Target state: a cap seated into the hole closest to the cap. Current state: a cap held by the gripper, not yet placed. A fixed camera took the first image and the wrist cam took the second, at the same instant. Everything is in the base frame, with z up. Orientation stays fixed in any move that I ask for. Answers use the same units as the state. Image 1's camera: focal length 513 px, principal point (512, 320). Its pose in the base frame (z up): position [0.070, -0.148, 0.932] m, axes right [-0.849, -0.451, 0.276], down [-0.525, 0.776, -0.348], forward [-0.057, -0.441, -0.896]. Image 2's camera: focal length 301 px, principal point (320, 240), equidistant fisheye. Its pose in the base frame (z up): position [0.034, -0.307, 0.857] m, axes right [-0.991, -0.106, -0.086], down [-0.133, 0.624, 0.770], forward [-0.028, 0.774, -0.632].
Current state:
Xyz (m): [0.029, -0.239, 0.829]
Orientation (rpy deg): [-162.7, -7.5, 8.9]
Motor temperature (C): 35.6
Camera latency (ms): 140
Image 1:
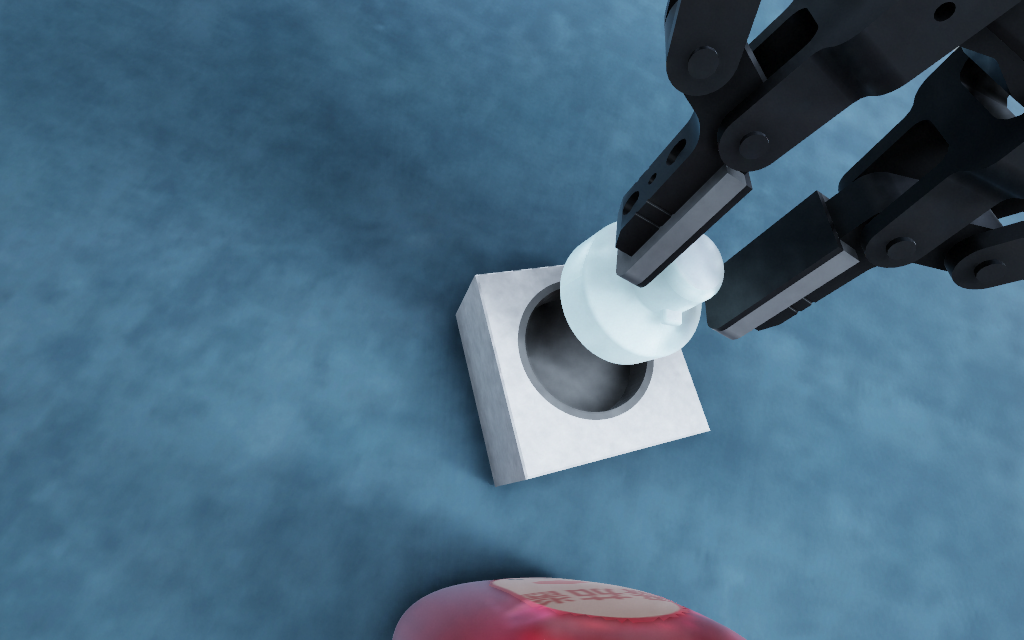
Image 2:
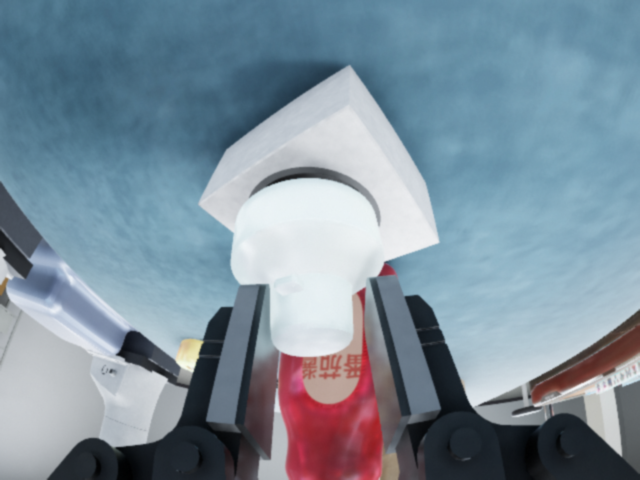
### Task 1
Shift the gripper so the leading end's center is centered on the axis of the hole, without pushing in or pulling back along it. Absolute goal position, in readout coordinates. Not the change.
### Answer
[0.027, -0.227, 0.829]
